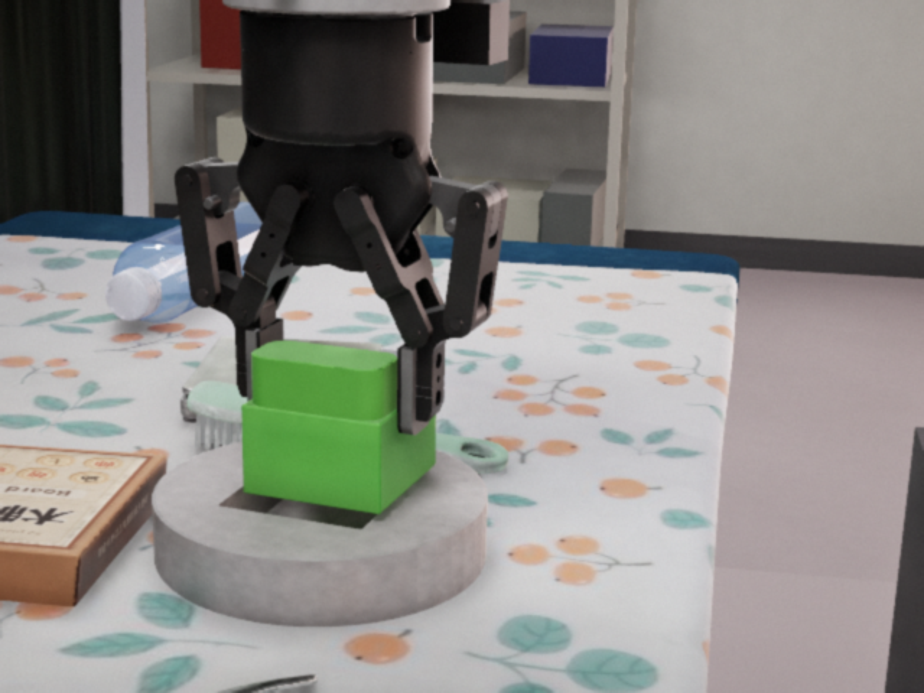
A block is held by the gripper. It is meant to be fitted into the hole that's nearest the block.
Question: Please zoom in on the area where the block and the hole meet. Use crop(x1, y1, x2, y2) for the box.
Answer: crop(130, 250, 550, 670)
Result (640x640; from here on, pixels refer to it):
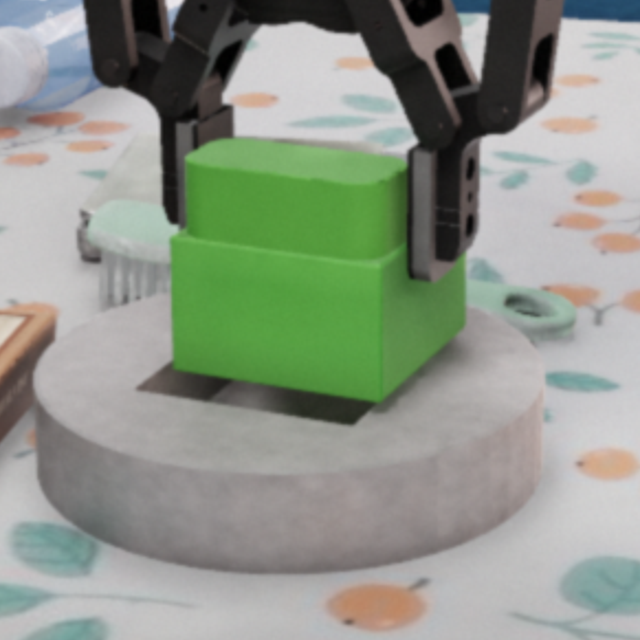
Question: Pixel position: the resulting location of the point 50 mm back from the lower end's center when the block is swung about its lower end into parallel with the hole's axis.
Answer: [323, 178]
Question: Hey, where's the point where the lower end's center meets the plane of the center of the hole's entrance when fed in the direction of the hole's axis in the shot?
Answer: [323, 359]
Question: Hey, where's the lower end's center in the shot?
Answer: [323, 348]
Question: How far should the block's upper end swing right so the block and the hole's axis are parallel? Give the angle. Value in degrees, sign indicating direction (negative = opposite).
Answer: 0
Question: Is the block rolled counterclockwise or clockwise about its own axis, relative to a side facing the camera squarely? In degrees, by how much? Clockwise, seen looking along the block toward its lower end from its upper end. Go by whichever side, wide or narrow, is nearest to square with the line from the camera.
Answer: clockwise, 25°
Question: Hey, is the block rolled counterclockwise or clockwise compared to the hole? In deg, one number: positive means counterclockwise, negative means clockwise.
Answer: -1
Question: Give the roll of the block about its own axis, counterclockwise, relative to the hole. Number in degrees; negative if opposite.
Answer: -1
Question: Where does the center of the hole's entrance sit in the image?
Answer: [291, 364]
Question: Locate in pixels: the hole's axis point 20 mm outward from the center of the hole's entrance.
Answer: [291, 297]
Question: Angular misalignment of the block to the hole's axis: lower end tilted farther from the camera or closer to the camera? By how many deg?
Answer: closer, 1°
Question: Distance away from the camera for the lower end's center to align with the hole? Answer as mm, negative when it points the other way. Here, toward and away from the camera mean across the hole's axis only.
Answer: -4
